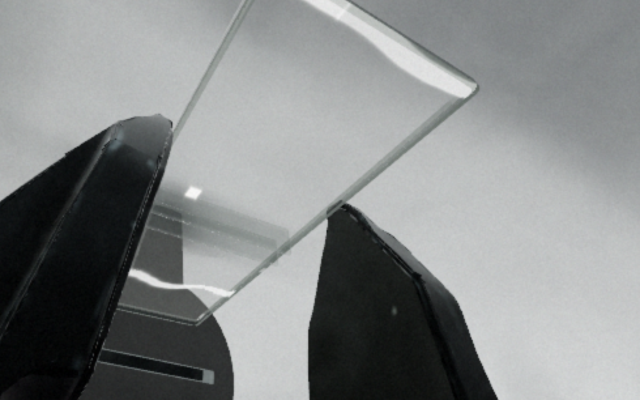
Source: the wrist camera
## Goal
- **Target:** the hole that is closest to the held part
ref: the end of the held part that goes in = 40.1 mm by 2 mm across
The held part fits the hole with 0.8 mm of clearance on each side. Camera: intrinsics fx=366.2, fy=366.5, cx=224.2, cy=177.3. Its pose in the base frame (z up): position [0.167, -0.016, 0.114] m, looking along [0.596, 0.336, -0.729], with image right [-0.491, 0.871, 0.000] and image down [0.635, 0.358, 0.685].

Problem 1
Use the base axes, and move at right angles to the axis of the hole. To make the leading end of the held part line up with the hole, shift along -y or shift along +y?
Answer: +y
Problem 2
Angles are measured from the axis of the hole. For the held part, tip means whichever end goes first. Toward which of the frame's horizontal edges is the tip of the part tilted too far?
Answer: Toward the top edge
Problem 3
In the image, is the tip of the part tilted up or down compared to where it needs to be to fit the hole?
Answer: up
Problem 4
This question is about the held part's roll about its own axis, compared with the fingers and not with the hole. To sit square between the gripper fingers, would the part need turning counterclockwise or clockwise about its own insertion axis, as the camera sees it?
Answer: Clockwise
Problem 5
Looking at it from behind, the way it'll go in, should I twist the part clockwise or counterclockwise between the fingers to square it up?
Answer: clockwise
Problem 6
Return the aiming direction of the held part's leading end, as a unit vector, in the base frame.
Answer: [1.00, 0.03, -0.05]
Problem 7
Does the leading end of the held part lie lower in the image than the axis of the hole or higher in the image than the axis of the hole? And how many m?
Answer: 0.013 m higher
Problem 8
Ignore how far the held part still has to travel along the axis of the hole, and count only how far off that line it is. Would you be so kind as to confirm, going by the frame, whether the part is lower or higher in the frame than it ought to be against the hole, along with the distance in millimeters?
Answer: Higher, 13 mm
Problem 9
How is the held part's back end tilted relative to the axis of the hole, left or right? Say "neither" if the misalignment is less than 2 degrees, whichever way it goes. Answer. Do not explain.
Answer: neither
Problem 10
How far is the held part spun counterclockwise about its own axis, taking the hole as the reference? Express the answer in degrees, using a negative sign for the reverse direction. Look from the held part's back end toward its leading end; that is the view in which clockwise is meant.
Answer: 1
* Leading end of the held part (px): (142, 312)
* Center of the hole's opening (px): (146, 364)
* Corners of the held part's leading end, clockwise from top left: (83, 296), (195, 321), (195, 326), (81, 302)
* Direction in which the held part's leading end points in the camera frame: [-0.47, 0.61, 0.64]
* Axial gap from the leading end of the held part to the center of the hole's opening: 0.008 m
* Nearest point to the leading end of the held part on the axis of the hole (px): (154, 356)
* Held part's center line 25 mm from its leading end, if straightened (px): (172, 276)
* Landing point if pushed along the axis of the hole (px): (134, 321)
